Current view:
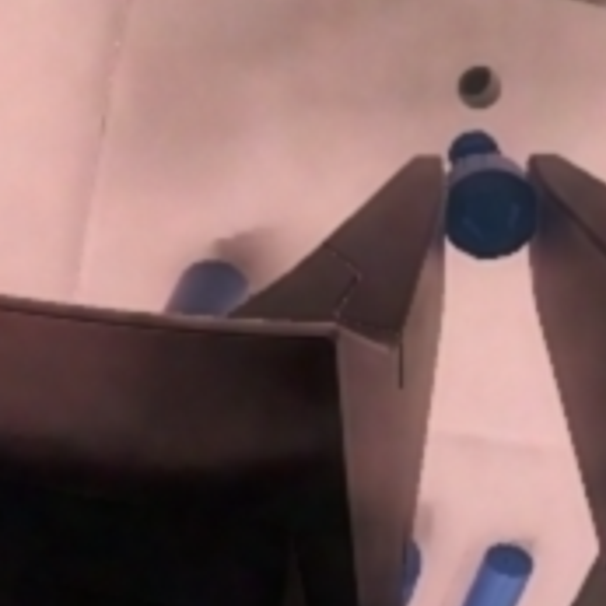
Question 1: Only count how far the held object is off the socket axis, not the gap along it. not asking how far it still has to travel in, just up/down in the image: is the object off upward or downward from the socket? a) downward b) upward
a

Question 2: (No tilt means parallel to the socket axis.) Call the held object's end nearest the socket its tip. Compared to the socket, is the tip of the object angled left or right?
Right.

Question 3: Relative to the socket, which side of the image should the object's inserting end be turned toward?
Left

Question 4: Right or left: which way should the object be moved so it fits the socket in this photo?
right

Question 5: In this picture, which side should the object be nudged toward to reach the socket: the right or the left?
It should be nudged toward the right.

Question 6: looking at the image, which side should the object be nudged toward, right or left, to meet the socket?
right
